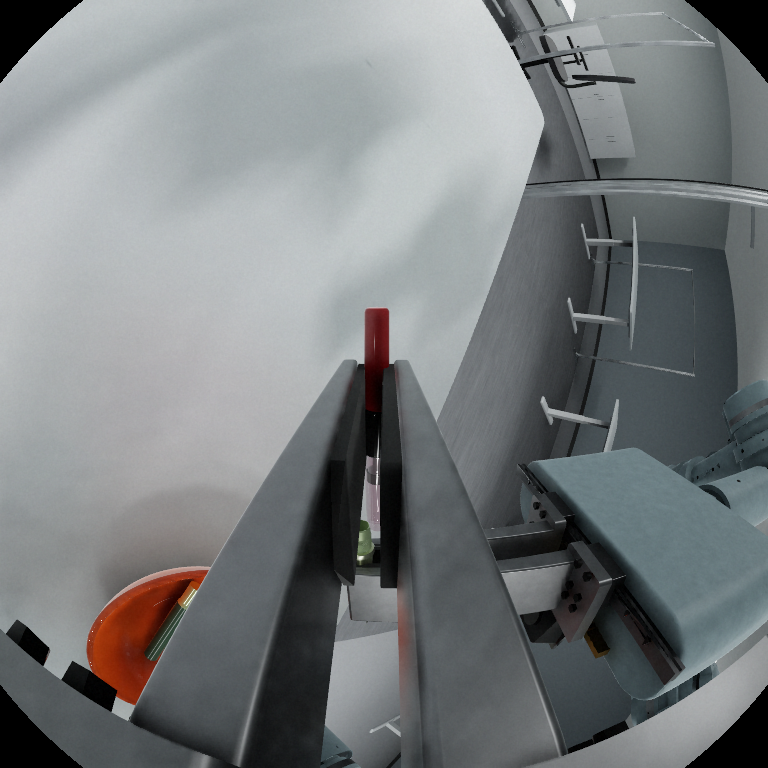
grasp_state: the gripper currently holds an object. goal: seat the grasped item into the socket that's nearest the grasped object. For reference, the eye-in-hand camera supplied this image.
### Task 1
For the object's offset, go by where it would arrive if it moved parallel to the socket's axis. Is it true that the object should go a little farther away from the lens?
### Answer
Yes
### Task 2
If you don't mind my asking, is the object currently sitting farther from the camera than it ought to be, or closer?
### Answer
closer
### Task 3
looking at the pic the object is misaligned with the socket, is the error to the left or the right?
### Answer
to the right
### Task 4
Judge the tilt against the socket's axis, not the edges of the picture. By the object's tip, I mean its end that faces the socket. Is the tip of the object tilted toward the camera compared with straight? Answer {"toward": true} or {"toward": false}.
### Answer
{"toward": false}
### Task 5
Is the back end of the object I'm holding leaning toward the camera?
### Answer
Yes.
